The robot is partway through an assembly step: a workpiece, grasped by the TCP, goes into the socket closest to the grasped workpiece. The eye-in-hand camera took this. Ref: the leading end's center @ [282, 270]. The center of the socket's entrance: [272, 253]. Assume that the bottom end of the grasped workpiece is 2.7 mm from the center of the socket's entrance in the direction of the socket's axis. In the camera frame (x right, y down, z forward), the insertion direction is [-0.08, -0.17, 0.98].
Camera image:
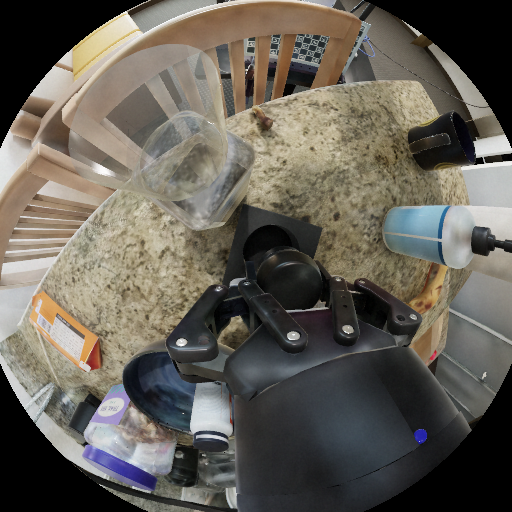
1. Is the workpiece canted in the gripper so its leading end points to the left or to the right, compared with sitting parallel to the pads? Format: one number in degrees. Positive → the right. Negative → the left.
0
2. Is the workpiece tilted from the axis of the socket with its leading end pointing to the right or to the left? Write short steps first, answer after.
Leading end at [282, 270]
30 mm back along its center line: [289, 283]
If it were straight, that would be at [290, 279]
The difference has a component of 1.3 px to the left
At about 1.24 px/mm, that's 1.3 / 1.24 = 1.0 mm
Its back end leans asin(1.0 / 30) = 2° that way, so its leading end points to the right
Answer: right
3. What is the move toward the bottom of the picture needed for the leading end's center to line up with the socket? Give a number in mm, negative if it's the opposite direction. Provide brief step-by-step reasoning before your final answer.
Leading end at [282, 270], socket at [272, 253]
Gap along the axis ≈ 2.7 mm
Pushed straight in, it lands at [281, 269]
Its miss has a component of 16.1 px toward the bottom of the picture
Scale that way ≈ 1.06 px/mm
Offset = 16.1 / 1.06 = 15.2 mm
Answer: -15.2
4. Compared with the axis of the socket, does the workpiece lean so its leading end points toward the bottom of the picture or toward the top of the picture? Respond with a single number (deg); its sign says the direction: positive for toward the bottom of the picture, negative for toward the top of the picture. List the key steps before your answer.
Leading end at [282, 270]
30 mm back along its center line: [289, 283]
If it were straight, that would be at [290, 279]
The difference has a component of 4.0 px toward the bottom of the picture
At about 1.22 px/mm, that's 4.0 / 1.22 = 3.3 mm
Its back end leans asin(3.3 / 30) = 6° that way, so its leading end points toward the top of the picture
Answer: -6
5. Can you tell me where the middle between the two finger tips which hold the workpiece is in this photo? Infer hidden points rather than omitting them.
[282, 269]
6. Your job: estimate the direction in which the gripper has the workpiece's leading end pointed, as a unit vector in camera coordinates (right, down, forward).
[-0.05, -0.28, 0.96]
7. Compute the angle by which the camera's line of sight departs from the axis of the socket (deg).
13°
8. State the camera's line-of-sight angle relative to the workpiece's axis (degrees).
23°
